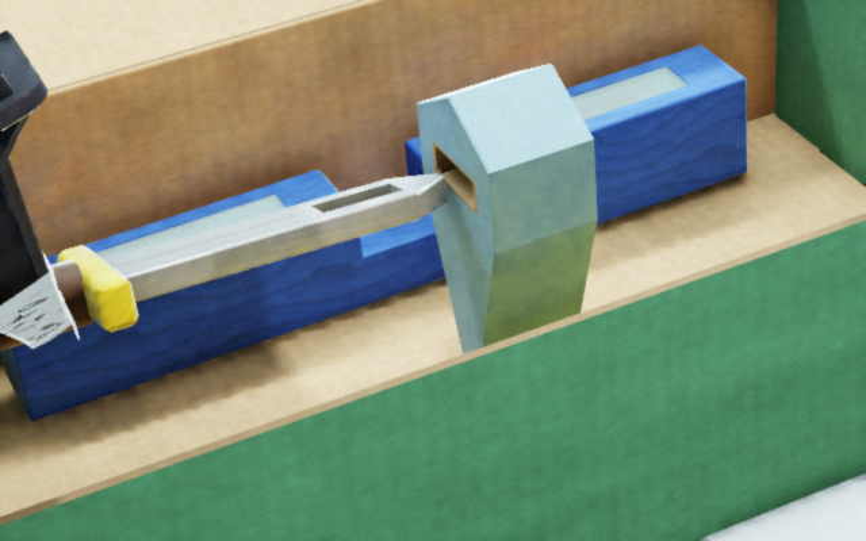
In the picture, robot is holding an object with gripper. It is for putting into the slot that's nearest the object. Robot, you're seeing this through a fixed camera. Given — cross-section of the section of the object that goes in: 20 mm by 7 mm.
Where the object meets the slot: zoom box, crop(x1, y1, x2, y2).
crop(160, 70, 530, 440)
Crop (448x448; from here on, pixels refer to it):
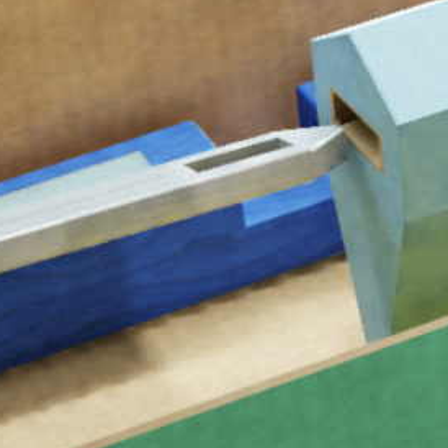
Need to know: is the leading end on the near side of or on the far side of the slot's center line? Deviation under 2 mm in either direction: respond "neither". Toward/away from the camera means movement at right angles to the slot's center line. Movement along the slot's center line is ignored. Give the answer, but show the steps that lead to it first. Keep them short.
Leading end at [343, 141], slot at [356, 130]
Gap along the axis ≈ 0.9 mm
Pushed straight in, it lands at [348, 140]
Its miss has a component of 11.3 px to the far side
Scale that way ≈ 1.65 px/mm
Offset = 11.3 / 1.65 = 6.8 mm
Answer: Far side
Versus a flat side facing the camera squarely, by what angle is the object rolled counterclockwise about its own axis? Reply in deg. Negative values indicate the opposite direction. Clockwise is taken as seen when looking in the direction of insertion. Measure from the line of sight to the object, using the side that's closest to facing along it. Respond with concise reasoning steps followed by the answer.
Across its leading end, its midline runs from [341, 125] to [346, 157]
Square to the camera, that would run from [339, 125] to [348, 157]
So it's rolled about 16° clockwise
Answer: -16
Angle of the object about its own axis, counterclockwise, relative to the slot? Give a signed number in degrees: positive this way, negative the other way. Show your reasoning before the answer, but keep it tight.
Across its leading end, its midline runs from [341, 125] to [346, 157]
Matched to the slot, that would run from [343, 127] to [344, 155]
So it's rolled about 17° counterclockwise
Answer: 17
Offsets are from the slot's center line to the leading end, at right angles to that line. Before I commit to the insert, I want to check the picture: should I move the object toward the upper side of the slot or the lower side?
Move it toward the upper side in the picture.
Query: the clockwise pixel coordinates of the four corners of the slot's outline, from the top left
[332, 90], [378, 136], [381, 170], [335, 124]
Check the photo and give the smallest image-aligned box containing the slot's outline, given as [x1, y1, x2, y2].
[332, 90, 381, 170]
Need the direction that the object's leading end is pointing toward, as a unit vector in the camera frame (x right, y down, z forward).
[0.90, -0.27, 0.33]
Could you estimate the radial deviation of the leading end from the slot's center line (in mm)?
7.0 mm
